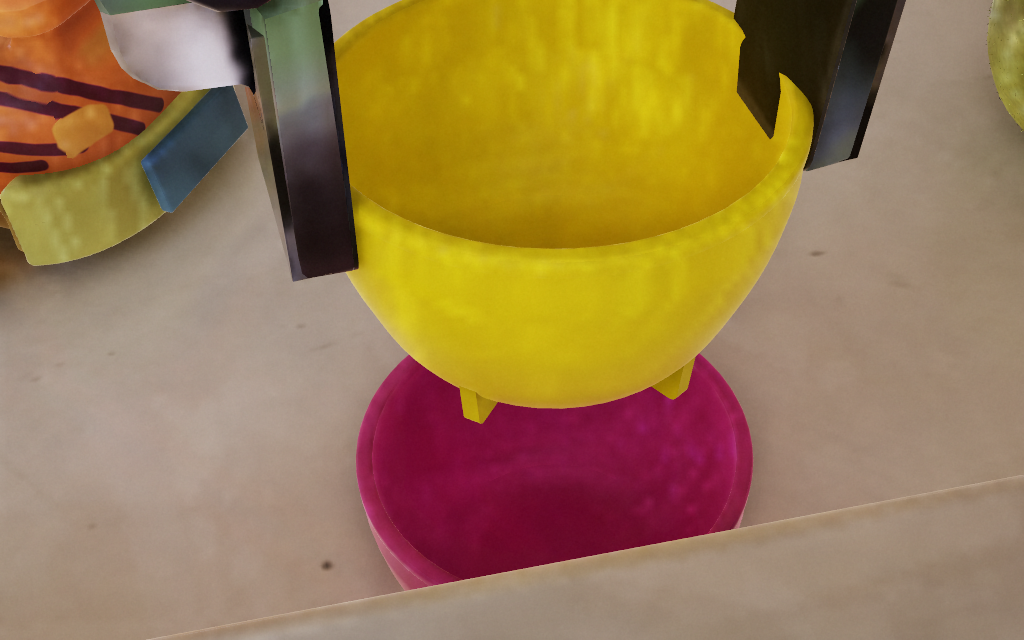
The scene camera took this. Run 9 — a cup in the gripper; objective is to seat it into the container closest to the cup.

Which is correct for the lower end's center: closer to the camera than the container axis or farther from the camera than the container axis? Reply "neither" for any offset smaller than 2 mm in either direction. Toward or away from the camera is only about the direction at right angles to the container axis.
neither
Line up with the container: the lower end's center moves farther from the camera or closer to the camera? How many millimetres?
farther, 0.2 mm
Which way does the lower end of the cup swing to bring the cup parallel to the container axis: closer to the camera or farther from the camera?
farther
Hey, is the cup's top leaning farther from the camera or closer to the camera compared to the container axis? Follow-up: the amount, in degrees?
farther, 2°
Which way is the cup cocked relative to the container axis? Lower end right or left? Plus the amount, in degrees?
left, 1°
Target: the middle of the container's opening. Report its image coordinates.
(553, 439)
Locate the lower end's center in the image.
(551, 312)
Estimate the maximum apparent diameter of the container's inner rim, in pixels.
366 px
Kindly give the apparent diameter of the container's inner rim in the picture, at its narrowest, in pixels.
285 px
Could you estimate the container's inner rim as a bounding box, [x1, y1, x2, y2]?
[372, 311, 737, 597]
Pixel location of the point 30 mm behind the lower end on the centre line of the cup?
(553, 125)
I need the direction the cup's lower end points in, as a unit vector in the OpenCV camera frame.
[0.02, 0.72, 0.69]
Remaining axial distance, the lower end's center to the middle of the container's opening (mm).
27.0 mm
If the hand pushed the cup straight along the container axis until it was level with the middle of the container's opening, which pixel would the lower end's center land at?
(553, 441)
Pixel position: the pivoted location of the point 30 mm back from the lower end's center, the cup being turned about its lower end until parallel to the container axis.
(549, 130)
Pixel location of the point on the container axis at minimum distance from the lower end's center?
(551, 311)
